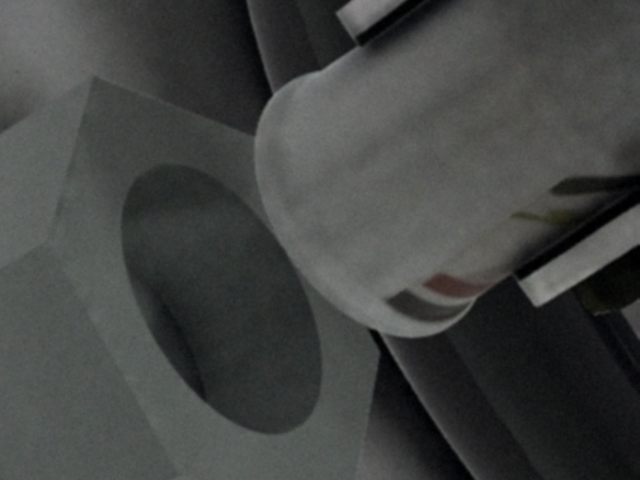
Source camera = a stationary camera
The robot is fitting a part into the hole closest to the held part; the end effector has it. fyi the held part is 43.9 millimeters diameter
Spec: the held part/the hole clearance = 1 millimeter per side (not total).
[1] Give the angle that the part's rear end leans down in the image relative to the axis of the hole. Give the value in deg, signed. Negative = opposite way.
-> -4

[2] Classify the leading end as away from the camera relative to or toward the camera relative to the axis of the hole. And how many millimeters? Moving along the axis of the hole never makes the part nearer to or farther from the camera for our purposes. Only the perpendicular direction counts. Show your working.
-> Leading end at (362, 209), hole at (223, 298)
Gap along the axis ≈ 26.6 mm
Pushed straight in, it lands at (231, 284)
Its miss has a component of 13.8 px away from the camera
Scale that way ≈ 3.39 px/mm
Offset = 13.8 / 3.39 = 4.1 mm
Final answer: Away, 4.1 mm

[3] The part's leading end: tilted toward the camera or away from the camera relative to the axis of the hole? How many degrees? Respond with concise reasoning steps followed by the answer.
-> Leading end at (362, 209)
50 mm back along its center line: (592, 51)
If it were straight, that would be at (625, 58)
The difference has a component of 21.2 px toward the camera
At about 3.02 px/mm, that's 21.2 / 3.02 = 7.0 mm
Its rear end leans asin(7.0 / 50) = 8° that way, so its leading end points away from the camera
Final answer: Away, 8 deg

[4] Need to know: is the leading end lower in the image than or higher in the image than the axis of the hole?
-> Higher
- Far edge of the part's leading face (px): (437, 165)
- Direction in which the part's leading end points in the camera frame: [-0.61, 0.43, 0.67]
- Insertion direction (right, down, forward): [-0.72, 0.42, 0.56]
